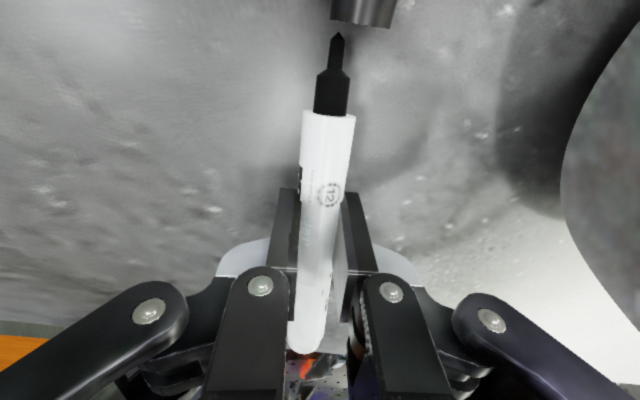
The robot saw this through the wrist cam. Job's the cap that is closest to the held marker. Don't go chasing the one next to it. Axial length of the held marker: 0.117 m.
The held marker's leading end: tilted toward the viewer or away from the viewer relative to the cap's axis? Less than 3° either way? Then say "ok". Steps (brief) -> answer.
Leading end at [338, 31]
50 mm back along its center line: [319, 202]
If it were straight, that would be at [315, 190]
The difference has a component of 12.7 px toward the viewer
At about 1.53 px/mm, that's 12.7 / 1.53 = 8.3 mm
Its back end leans asin(8.3 / 50) = 10° that way, so its leading end points away from the viewer
Answer: away

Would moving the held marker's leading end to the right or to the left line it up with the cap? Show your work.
Leading end at [338, 31], cap at [359, 24]
Gap along the axis ≈ 2.2 mm
Pushed straight in, it lands at [340, 21]
Its miss has a component of 19.5 px to the left
Scale that way ≈ 3.85 px/mm
Offset = 19.5 / 3.85 = 5.1 mm
Answer: right

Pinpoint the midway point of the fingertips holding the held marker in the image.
[316, 212]

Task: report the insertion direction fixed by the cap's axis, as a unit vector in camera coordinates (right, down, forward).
[0.13, -0.82, -0.55]

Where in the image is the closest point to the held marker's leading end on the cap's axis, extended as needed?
[357, 34]
